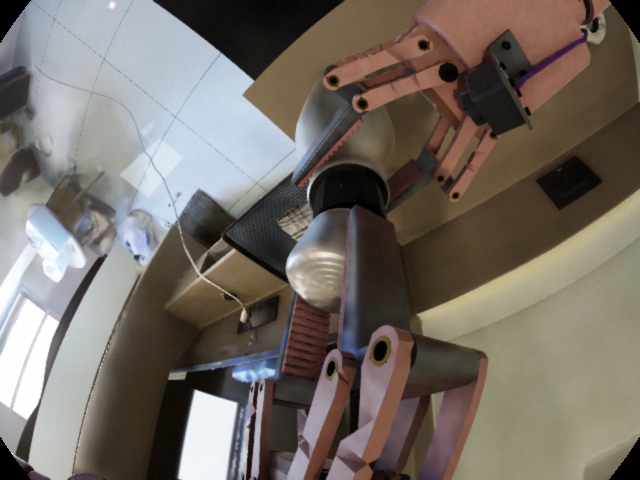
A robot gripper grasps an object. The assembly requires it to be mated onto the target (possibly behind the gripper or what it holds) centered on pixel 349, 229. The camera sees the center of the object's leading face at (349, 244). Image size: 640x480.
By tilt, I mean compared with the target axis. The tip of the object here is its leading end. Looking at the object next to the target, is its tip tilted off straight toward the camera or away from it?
Its tip is tilted off away from the camera.
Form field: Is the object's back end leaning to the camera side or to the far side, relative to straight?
The back end leans 4.6° to the camera side.
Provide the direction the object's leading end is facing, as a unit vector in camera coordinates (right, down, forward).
[0.31, -0.64, 0.70]
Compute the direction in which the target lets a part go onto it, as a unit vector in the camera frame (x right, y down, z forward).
[0.06, -0.71, 0.70]
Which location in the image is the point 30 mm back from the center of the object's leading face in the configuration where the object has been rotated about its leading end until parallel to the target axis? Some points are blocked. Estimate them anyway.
(350, 293)
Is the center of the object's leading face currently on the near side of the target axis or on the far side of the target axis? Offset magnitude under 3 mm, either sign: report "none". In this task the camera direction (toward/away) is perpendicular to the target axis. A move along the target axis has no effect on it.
far side
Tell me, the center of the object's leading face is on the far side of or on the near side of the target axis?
far side
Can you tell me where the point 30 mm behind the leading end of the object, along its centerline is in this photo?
(332, 288)
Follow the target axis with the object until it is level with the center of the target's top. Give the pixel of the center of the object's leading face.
(348, 235)
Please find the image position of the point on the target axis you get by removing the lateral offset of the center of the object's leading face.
(350, 238)
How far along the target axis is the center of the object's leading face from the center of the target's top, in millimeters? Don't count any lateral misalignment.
6.0 mm
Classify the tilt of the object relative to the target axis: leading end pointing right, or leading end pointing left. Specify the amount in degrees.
right, 14.5°
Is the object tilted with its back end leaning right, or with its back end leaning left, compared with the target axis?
left
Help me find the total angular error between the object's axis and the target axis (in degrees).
15.2°
